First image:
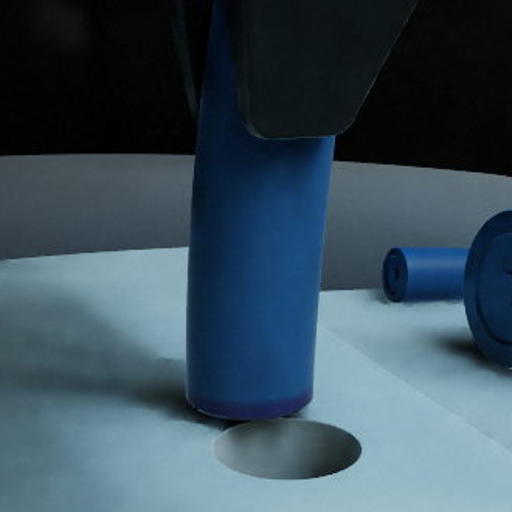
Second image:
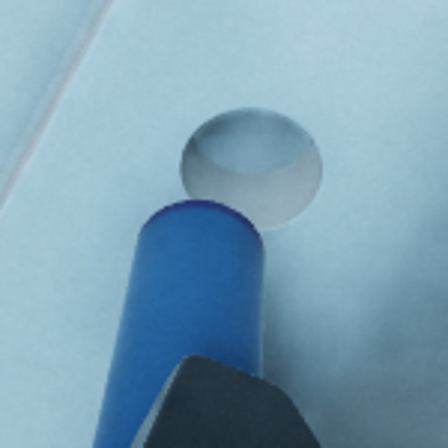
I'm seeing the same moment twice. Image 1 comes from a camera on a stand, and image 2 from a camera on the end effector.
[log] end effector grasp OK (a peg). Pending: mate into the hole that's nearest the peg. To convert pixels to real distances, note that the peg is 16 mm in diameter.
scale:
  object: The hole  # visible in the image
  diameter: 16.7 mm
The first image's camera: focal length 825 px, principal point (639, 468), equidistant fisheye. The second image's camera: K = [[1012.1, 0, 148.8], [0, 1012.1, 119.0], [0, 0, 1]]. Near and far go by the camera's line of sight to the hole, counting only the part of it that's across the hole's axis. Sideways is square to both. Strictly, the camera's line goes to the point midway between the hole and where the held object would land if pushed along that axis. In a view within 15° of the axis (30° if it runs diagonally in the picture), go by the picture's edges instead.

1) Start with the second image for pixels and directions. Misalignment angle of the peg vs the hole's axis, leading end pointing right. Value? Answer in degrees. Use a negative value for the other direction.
0

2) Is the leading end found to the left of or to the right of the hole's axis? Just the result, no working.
Left

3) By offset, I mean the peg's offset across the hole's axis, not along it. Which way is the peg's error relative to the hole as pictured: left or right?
Left

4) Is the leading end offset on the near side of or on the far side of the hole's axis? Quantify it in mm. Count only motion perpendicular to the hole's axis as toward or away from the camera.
Far side, 11.4 mm

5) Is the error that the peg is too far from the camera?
Yes
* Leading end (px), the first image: (249, 398)
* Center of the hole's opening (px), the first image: (287, 445)
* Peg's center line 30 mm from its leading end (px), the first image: (264, 149)
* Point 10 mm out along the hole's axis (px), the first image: (290, 359)
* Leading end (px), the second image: (200, 251)
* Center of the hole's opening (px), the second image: (250, 172)
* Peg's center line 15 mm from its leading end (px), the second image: (190, 330)
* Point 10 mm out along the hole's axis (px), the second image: (249, 217)
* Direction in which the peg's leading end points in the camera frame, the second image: [0.11, -0.47, 0.87]
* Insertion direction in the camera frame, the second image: [0.11, -0.46, 0.88]
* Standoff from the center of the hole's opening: 1.2 mm
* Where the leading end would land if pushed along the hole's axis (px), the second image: (200, 246)
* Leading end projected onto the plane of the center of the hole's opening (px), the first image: (249, 407)
